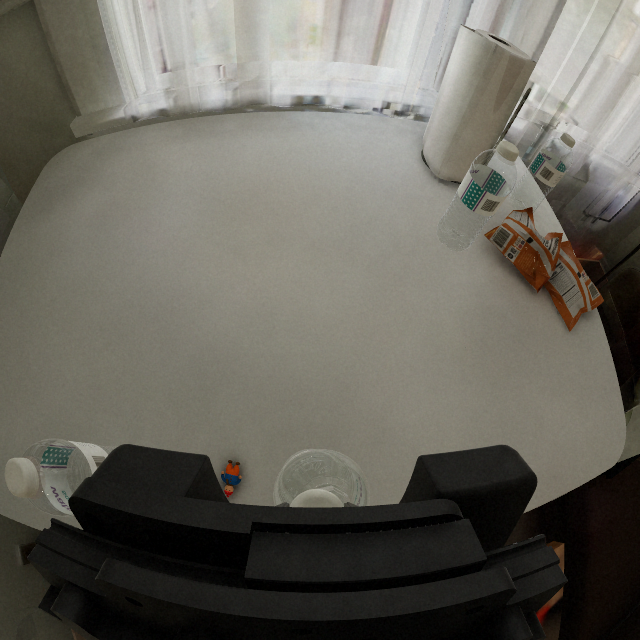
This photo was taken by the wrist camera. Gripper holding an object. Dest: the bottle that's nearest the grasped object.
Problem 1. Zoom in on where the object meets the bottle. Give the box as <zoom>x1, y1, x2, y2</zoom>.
<zoom>240, 430, 370, 560</zoom>
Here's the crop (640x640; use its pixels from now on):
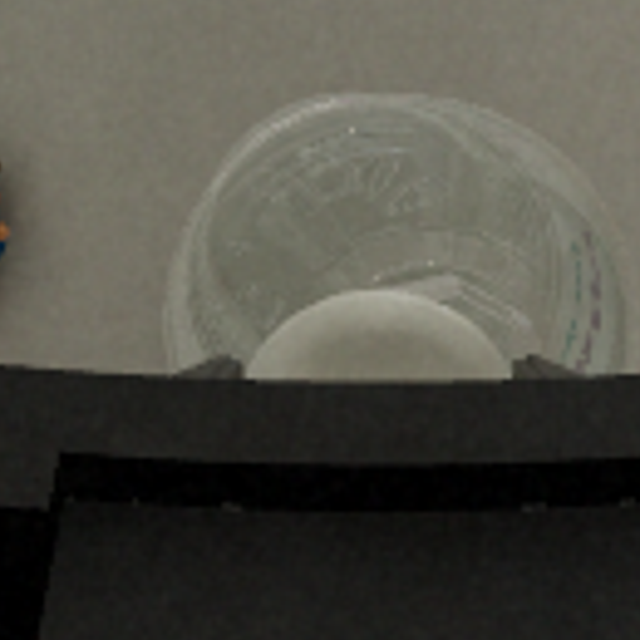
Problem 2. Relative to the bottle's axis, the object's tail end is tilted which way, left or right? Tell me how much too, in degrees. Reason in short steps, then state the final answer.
Leading end at [378, 419]
10 mm back along its center line: [378, 432]
If it were straight, that would be at [385, 440]
The difference has a component of 7.7 px left
At about 10.41 px/mm, that's 7.7 / 10.41 = 0.7 mm
Its tail end leans asin(0.7 / 10) = 4° that way, so its leading end points right
Answer: left, 4 deg
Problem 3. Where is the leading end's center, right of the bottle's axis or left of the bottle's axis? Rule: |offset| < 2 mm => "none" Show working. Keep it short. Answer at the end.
Leading end at [378, 419], bottle at [442, 385]
Gap along the axis ≈ 4.5 mm
Pushed straight on, it lands at [375, 411]
Its miss has a component of 67.2 px left
Scale that way ≈ 9.5 px/mm
Offset = 67.2 / 9.5 = 7.1 mm
Answer: left
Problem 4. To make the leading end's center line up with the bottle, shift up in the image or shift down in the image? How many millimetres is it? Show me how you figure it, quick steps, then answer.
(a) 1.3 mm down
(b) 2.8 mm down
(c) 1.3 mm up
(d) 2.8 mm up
Leading end at [378, 419], bottle at [442, 385]
Gap along the axis ≈ 4.5 mm
Pushed straight on, it lands at [375, 411]
Its miss has a component of 24.5 px down in the image
Scale that way ≈ 8.78 px/mm
Offset = 24.5 / 8.78 = 2.8 mm
Answer: d
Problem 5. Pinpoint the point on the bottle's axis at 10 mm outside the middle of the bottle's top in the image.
[453, 403]
